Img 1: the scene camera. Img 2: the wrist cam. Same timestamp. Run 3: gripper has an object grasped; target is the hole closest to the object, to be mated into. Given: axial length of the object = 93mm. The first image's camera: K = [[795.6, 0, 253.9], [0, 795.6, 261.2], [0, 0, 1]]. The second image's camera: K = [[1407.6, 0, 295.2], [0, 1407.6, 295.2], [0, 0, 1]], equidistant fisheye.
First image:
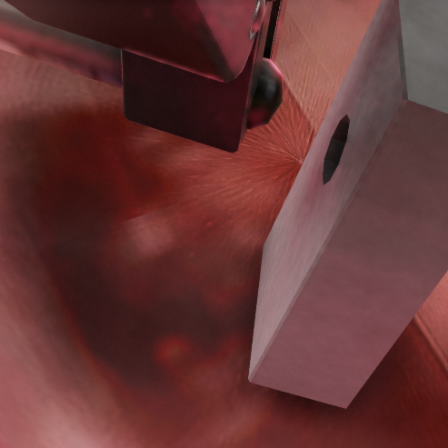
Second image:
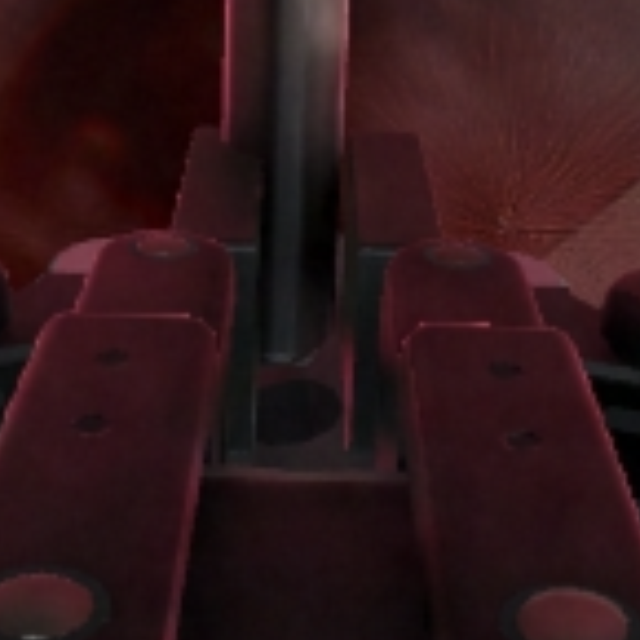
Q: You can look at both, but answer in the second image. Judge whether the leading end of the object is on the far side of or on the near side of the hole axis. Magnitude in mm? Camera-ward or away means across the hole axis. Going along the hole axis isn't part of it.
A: near side, 8.0 mm
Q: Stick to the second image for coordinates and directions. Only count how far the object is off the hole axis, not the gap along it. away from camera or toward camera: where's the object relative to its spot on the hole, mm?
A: toward camera, 8.0 mm
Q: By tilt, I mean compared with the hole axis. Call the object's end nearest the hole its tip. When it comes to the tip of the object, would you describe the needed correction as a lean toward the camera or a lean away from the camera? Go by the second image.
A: Away
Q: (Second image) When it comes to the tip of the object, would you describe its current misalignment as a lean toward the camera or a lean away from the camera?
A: Toward
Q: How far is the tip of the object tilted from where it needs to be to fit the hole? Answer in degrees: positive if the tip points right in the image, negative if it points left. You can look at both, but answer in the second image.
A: -8.5°
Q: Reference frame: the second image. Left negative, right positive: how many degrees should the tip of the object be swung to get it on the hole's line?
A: 8.5°
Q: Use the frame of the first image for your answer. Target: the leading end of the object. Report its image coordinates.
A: [282, 101]
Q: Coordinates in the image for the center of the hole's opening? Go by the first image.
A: [335, 149]
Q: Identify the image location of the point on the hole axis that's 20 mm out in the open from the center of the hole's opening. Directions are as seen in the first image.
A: [236, 117]
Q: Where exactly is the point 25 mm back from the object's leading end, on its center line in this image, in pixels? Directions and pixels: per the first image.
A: [152, 60]
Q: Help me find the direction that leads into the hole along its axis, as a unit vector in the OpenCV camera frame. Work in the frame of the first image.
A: [0.94, 0.28, 0.16]
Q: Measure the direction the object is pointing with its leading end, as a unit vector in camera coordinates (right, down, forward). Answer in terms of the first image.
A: [0.95, 0.32, -0.06]
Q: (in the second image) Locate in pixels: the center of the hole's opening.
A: [287, 410]
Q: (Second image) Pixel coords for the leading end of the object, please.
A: [275, 361]
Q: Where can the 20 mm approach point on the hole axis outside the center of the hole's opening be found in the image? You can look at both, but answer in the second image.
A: [269, 278]
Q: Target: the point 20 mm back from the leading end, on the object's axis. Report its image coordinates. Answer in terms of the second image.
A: [280, 199]
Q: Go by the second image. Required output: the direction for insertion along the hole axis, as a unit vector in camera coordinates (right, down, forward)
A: [0.10, 0.84, 0.54]
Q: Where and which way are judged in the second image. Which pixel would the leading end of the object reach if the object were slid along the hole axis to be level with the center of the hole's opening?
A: [288, 450]
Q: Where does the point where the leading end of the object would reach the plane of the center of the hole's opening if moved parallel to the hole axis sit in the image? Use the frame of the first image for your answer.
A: [351, 125]
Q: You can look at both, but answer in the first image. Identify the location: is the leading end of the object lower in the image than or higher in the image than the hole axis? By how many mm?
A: higher, 5.3 mm
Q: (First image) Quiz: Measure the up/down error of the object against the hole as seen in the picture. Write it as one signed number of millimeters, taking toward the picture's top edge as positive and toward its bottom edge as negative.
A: +5.3 mm
